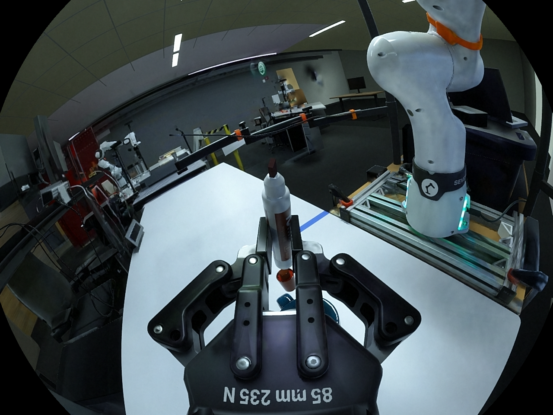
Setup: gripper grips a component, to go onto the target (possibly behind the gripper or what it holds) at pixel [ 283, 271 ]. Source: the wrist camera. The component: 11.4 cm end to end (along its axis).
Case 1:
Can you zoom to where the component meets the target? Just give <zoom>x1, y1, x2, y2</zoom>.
<zoom>220, 210, 320, 310</zoom>
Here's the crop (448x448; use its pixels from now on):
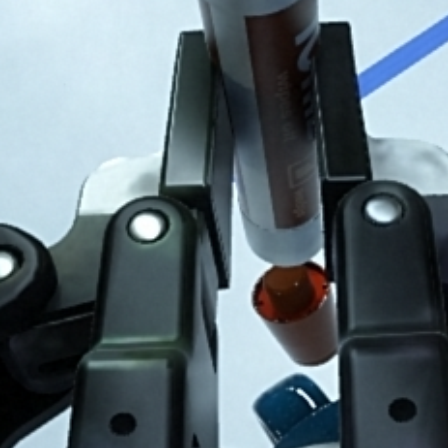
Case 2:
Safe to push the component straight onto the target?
No. Tilt the component's top 6.6° to the left and 19.5° further from the camera, pivoting on its leading end. Move the component 4.7 mm to the left and 1.4 mm further from the camera. Then push it straight on.
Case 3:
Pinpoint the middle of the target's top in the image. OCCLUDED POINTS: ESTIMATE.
(283, 275)
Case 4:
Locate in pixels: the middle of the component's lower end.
(287, 229)
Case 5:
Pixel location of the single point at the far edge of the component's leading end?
(273, 194)
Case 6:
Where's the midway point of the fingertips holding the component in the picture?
(268, 74)
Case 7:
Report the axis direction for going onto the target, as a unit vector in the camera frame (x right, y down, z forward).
[0.30, 0.82, 0.49]
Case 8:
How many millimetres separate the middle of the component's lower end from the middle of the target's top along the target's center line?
14.5 mm
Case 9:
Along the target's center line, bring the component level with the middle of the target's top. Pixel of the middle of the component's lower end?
(304, 271)
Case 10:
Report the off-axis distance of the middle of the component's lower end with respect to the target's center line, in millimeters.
4.9 mm
